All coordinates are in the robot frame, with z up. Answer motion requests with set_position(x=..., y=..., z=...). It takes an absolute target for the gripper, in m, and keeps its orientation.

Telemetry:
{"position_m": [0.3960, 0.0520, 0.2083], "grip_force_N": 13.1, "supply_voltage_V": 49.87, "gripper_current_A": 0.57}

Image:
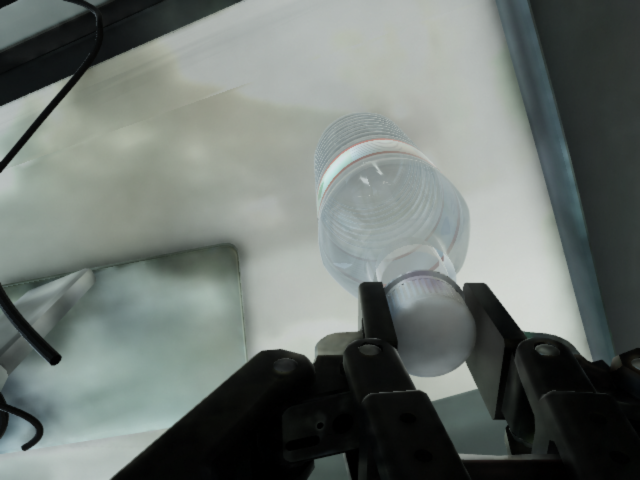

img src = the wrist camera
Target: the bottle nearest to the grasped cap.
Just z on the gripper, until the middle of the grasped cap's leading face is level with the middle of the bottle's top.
set_position(x=0.3960, y=0.0520, z=0.1928)

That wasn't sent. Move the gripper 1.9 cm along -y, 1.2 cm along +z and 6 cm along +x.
set_position(x=0.4560, y=0.0330, z=0.2203)
